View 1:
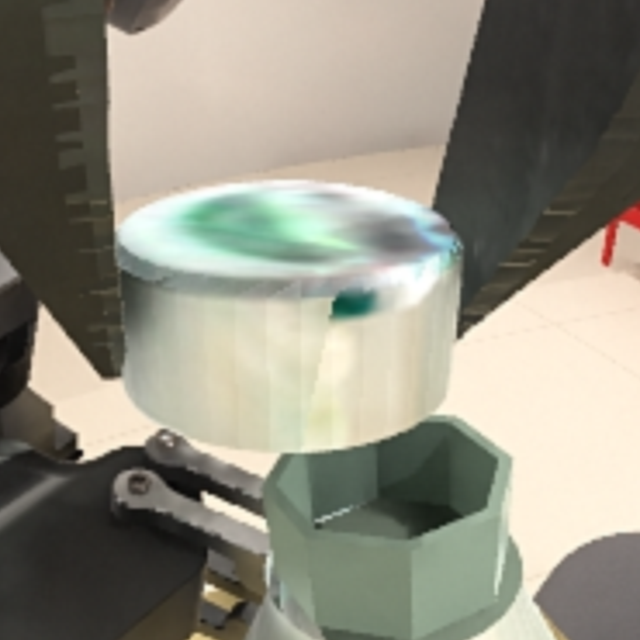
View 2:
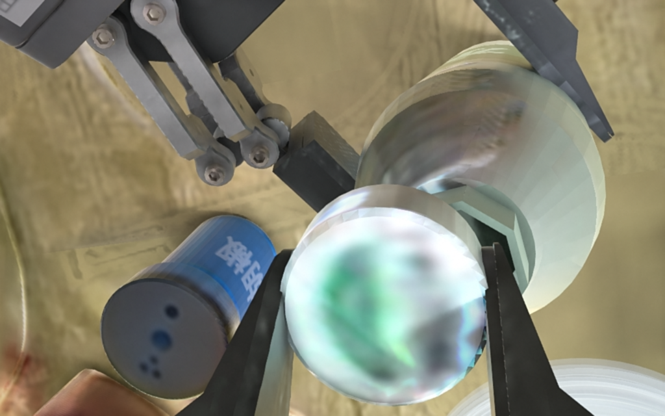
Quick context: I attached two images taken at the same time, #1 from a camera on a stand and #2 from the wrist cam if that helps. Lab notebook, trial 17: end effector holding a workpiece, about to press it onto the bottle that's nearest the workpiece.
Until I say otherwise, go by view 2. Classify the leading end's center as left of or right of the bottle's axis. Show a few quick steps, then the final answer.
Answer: Leading end at (390,276), bottle at (451,273)
Gap along the axis ≈ 11.2 mm
Pushed straight on, it lands at (401,253)
Its miss has a component of 54.2 px left
Scale that way ≈ 5.94 px/mm
Offset = 54.2 / 5.94 = 9.1 mm
Final answer: left

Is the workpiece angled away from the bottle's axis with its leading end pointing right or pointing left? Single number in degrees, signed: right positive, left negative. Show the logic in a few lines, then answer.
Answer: Leading end at (390,276)
10 mm back along its center line: (386,301)
If it were straight, that would be at (379,300)
The difference has a component of 6.8 px right
At about 6.89 px/mm, that's 6.8 / 6.89 = 1.0 mm
Its back end leans asin(1.0 / 10) = 6° that way, so its leading end points left
Final answer: -6
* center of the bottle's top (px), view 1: (388,470)
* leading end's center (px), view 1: (286,369)
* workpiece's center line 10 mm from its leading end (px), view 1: (286,269)
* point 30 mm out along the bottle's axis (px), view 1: (375,169)
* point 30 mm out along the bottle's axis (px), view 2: (431,349)
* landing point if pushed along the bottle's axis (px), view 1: (297,469)
